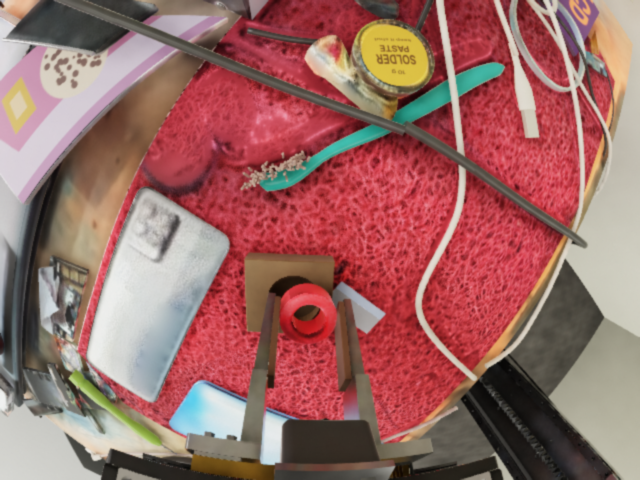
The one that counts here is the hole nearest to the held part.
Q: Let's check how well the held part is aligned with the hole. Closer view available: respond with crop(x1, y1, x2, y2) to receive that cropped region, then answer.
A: crop(230, 230, 380, 380)
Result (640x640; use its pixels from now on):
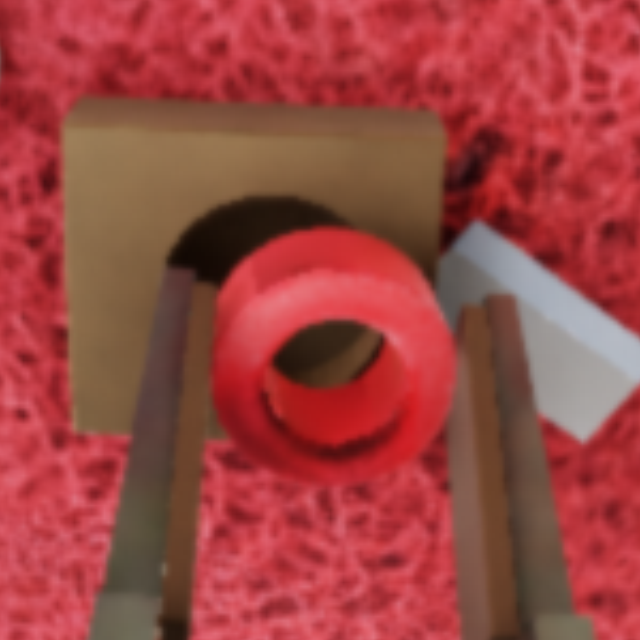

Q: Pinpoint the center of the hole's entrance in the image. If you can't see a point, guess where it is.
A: (272, 303)

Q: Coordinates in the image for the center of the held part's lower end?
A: (324, 333)

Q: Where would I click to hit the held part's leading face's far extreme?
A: (321, 433)

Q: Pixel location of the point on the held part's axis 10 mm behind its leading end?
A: (331, 365)

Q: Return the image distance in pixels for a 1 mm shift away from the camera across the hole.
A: 6.6

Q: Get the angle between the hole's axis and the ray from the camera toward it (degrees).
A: 24

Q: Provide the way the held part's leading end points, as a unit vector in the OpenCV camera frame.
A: [-0.14, -0.20, 0.97]

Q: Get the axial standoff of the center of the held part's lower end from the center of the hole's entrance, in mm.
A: 5.1

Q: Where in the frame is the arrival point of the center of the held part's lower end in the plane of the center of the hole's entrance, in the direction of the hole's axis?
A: (323, 317)

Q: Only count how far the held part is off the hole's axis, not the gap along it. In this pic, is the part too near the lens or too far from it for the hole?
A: Too far

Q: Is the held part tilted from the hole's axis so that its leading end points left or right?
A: left

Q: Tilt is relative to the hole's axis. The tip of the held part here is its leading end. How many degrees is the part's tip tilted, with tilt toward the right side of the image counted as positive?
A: -5°

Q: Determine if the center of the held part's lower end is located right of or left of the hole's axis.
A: right

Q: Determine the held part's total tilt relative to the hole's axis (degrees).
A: 5
